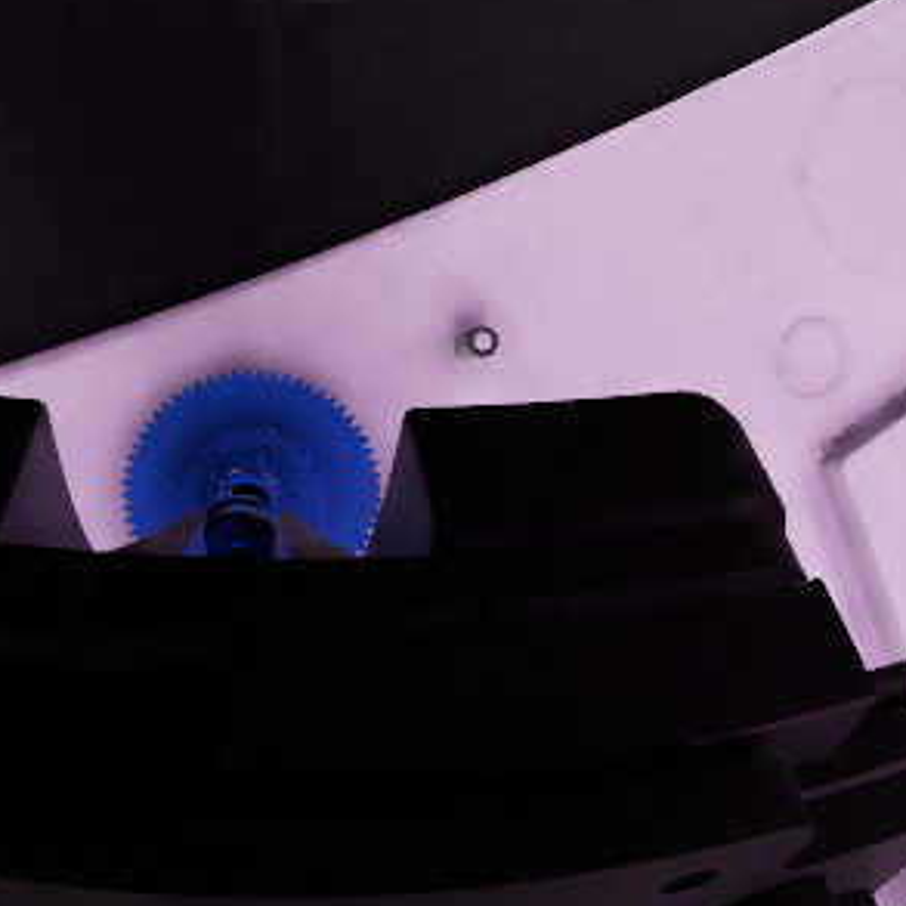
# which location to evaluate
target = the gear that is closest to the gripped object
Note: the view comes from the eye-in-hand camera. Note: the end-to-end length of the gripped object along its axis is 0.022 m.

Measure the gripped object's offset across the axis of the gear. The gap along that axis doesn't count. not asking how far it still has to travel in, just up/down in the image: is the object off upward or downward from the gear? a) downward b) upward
a

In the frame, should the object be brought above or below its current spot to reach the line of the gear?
Above

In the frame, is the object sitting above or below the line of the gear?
Below

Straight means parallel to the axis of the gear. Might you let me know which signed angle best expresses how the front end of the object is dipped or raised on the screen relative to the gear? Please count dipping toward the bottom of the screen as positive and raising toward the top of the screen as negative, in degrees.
-4°
